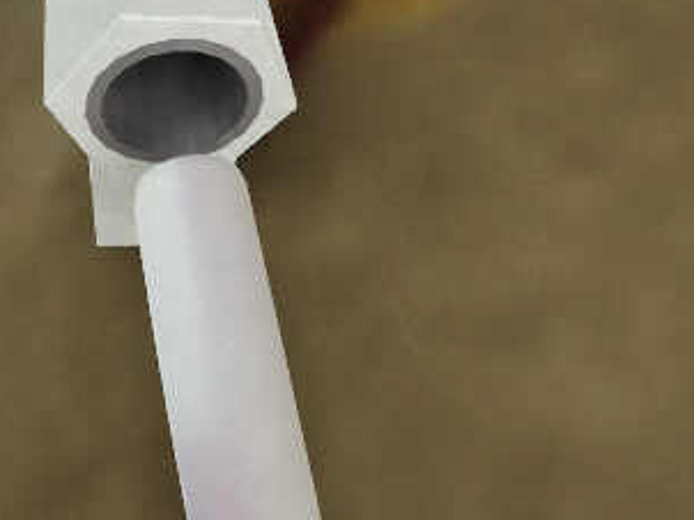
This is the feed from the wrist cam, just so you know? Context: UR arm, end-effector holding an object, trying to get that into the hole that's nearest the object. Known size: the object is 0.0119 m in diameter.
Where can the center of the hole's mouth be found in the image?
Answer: [174, 105]
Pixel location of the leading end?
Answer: [187, 178]
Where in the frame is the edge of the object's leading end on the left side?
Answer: [133, 188]
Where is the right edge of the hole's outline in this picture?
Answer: [249, 94]
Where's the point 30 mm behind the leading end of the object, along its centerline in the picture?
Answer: [242, 460]
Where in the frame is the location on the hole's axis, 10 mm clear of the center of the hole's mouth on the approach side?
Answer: [185, 173]
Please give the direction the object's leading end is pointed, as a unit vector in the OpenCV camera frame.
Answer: [-0.21, -0.90, 0.37]
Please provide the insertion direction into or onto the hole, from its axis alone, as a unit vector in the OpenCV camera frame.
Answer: [-0.18, -0.87, 0.46]
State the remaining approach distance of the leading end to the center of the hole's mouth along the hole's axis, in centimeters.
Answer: 1.11 cm
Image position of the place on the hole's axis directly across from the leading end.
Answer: [186, 182]
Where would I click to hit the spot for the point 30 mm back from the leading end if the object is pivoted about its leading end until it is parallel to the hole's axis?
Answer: [233, 455]
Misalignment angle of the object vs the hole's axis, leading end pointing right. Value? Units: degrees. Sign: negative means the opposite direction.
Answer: -1
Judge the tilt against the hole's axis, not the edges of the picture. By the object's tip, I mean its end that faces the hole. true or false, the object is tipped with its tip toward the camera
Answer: true
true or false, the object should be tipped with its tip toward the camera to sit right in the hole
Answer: false
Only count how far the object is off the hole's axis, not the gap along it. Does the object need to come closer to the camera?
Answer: No.
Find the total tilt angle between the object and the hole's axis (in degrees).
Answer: 5°
